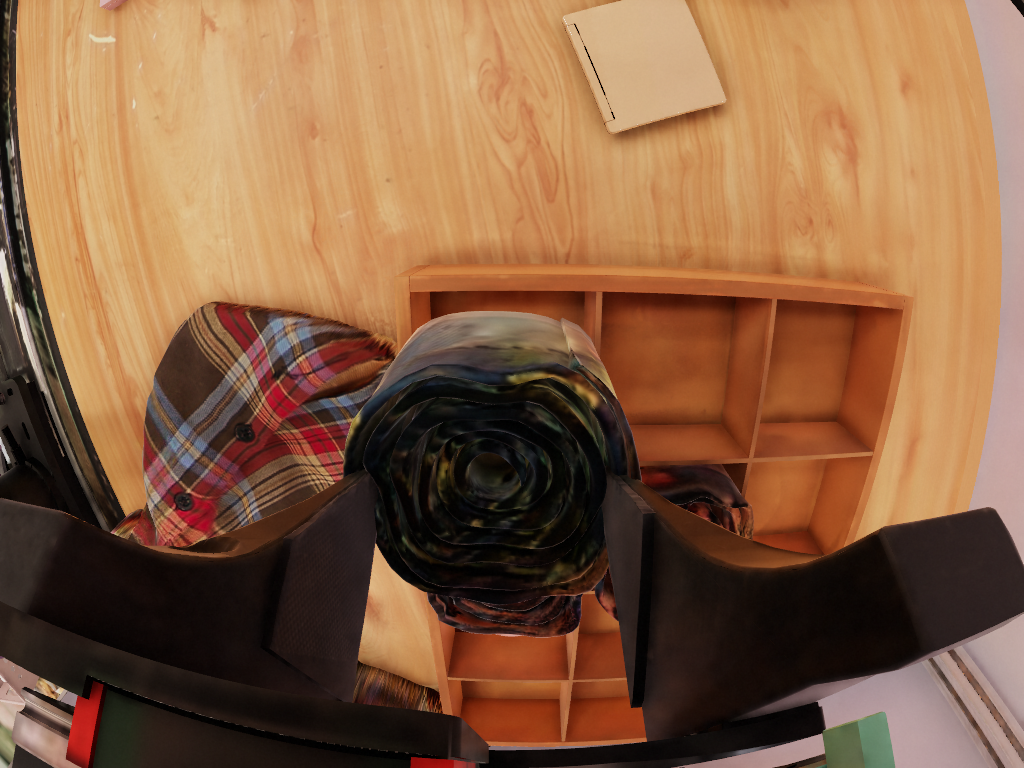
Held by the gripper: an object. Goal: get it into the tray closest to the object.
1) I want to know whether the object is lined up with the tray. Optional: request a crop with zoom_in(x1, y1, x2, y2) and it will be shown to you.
zoom_in(330, 260, 690, 620)
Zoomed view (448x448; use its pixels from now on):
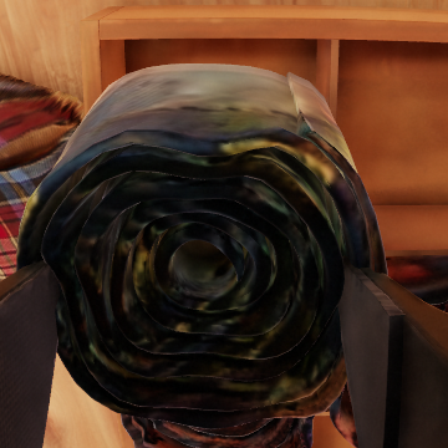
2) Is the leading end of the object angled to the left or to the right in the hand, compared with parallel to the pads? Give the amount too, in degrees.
1 deg right
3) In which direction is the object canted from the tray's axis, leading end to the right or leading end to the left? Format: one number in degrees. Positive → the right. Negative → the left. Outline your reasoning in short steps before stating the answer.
Leading end at (211, 187)
50 mm back along its center line: (204, 276)
If it were straight, that would be at (200, 266)
The difference has a component of 5.1 px to the right
At about 4.21 px/mm, that's 5.1 / 4.21 = 1.2 mm
Its tail end leans asin(1.2 / 50) = 1° that way, so its leading end points to the left
=> -1
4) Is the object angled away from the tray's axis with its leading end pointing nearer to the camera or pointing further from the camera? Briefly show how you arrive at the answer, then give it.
If it were straight, the object would be seen about 22° from end-on
It's seen about 25° from end-on
Its tail end leans 25 - 22 = 3° further from the camera, so its leading end points nearer to the camera
=> nearer
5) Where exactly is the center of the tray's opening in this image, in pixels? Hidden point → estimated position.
(215, 150)
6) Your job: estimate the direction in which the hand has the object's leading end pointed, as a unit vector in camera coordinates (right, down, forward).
[0.01, -0.38, 0.93]
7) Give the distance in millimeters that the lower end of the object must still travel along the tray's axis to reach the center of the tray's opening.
33.6 mm
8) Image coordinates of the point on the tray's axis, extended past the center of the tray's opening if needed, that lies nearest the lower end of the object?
(210, 185)
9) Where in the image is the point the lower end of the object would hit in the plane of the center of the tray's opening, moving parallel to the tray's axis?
(216, 152)
